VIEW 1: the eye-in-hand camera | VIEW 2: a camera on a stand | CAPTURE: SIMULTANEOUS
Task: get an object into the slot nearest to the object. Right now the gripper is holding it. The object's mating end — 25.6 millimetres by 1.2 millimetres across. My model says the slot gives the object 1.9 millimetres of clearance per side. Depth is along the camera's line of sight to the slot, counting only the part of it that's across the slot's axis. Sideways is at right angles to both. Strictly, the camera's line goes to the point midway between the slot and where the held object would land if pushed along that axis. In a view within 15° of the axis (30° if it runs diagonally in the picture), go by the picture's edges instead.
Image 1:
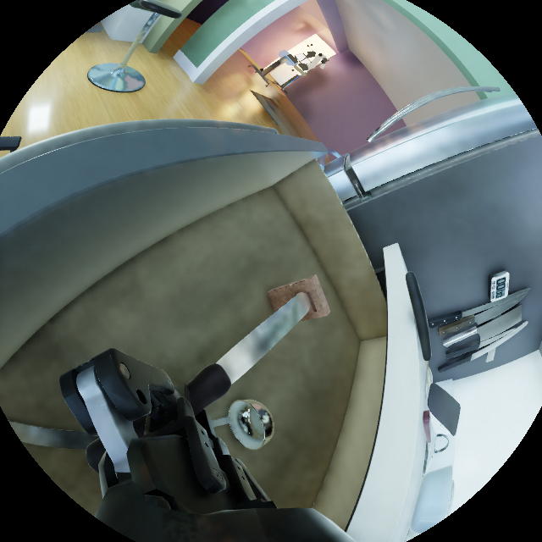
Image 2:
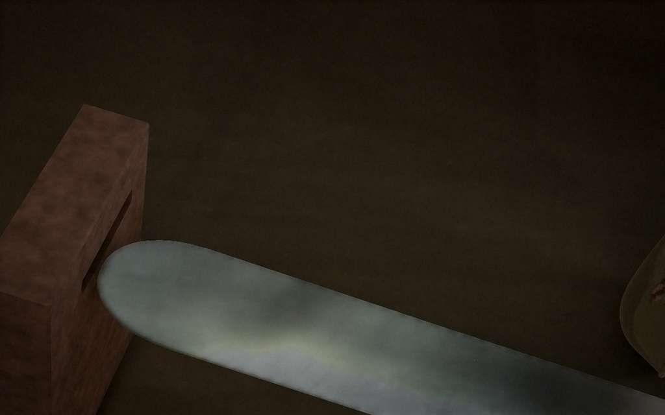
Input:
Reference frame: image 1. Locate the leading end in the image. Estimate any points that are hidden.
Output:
[308, 297]
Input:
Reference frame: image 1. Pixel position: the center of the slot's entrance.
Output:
[311, 302]
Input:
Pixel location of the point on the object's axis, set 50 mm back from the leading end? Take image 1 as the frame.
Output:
[288, 316]
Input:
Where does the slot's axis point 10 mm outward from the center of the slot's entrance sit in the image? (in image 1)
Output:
[308, 305]
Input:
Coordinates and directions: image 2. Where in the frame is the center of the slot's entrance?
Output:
[107, 240]
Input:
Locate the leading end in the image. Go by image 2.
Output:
[100, 268]
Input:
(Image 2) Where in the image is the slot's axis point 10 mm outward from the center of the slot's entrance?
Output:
[151, 253]
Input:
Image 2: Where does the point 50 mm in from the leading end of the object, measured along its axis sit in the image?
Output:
[323, 341]
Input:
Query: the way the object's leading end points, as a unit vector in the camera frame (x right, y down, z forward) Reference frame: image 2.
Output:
[-0.95, -0.32, -0.05]
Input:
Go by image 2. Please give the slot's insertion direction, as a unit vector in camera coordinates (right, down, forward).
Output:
[-0.96, -0.29, 0.05]
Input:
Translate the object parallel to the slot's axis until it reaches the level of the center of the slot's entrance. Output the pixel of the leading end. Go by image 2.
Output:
[95, 266]
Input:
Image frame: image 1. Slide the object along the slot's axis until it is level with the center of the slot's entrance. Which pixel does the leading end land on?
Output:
[308, 297]
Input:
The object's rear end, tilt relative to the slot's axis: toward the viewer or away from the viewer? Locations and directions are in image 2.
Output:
Away
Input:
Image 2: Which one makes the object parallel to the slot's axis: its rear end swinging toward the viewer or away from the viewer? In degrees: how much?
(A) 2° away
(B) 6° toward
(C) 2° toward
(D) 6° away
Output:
B
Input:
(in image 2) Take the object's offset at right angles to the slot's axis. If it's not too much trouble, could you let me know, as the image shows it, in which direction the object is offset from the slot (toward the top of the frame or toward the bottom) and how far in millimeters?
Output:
Toward the bottom of the frame, 6.2 mm
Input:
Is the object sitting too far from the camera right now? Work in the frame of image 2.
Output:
No
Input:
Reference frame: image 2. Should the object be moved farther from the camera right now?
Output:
Yes
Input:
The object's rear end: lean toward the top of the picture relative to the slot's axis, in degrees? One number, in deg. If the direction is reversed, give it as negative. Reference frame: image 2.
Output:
-1
